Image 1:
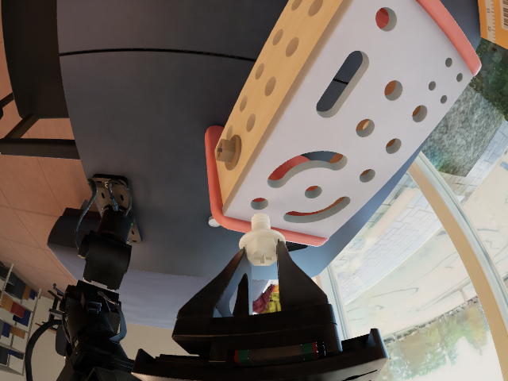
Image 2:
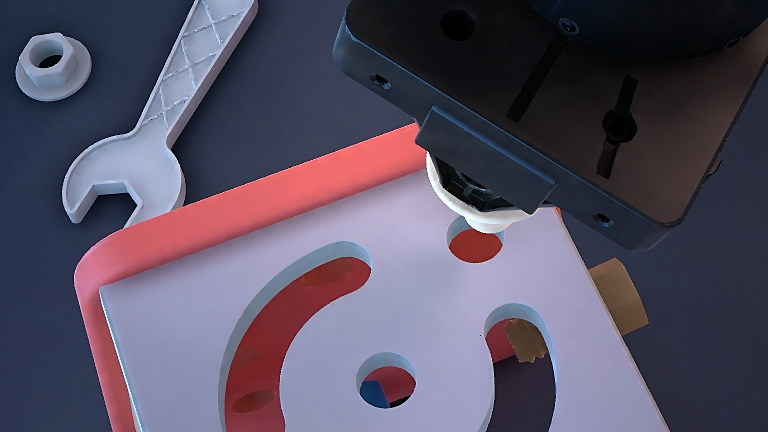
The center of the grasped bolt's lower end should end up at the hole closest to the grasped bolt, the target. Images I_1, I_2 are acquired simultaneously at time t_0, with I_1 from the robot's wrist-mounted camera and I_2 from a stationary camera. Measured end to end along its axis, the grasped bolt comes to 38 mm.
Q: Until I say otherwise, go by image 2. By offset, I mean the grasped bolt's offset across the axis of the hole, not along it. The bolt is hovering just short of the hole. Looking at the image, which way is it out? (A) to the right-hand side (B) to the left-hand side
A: A
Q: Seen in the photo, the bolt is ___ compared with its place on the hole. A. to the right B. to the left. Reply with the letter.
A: A
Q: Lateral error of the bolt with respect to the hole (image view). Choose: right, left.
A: Right
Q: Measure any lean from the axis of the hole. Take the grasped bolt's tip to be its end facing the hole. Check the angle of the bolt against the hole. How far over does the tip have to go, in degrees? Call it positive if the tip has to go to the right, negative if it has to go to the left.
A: +4.7°
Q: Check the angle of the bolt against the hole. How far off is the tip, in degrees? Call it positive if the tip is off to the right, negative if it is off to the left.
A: -4.7°
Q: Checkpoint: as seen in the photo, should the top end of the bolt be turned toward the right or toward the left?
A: left
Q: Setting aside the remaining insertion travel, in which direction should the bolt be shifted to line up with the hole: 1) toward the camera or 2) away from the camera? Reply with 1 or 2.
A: 2
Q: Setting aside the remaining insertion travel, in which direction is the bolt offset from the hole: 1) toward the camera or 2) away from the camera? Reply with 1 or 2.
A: 1
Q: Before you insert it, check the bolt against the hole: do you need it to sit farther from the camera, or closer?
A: Farther
